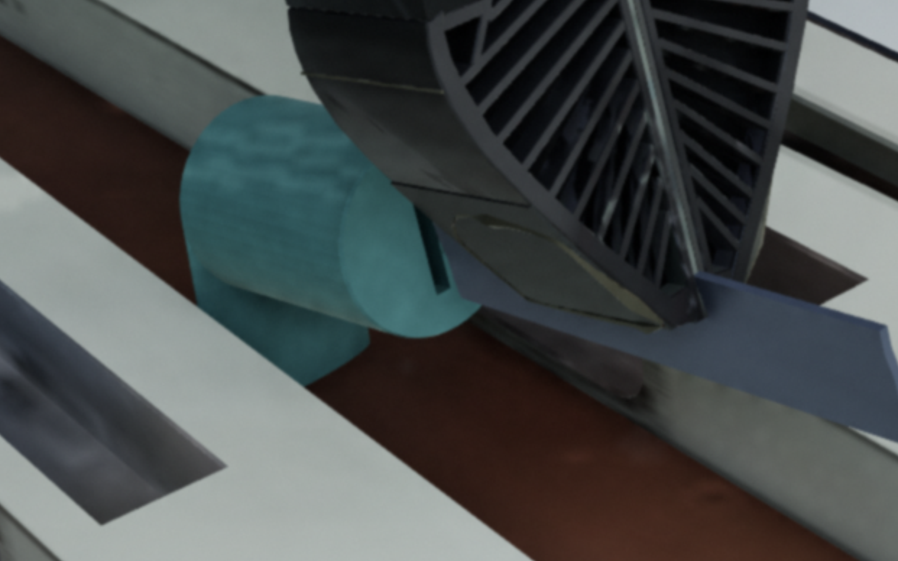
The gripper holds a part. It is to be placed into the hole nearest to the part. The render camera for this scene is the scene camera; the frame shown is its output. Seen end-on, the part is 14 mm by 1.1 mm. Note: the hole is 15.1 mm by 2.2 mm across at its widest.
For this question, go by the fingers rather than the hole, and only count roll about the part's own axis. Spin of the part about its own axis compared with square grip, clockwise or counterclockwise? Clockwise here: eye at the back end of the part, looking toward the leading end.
counterclockwise

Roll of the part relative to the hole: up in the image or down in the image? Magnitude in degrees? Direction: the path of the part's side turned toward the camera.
down, 8°

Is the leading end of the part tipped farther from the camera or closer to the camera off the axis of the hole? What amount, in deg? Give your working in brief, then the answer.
If it were straight, the part would be seen about 37° from end-on
It's seen about 38° from end-on
Its back end leans 38 - 37 = 1° farther from the camera, so its leading end points closer to the camera
Answer: closer, 1°

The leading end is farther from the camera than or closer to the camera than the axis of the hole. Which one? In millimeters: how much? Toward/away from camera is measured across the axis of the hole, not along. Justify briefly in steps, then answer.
Leading end at (445, 245), hole at (429, 235)
Gap along the axis ≈ 13.7 mm
Pushed straight in, it lands at (377, 227)
Its miss has a component of 51.4 px closer to the camera
Scale that way ≈ 6.7 px/mm
Offset = 51.4 / 6.7 = 7.7 mm
Answer: closer, 7.7 mm

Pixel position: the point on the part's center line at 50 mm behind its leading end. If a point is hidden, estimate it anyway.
(729, 333)

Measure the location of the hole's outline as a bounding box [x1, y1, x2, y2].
[407, 174, 450, 295]

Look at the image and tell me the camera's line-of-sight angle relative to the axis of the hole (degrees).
37°

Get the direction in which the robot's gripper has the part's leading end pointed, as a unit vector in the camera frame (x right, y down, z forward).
[-0.61, -0.22, 0.76]

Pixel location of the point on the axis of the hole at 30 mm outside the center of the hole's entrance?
(583, 275)

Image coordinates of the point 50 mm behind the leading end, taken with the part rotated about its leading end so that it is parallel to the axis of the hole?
(728, 319)
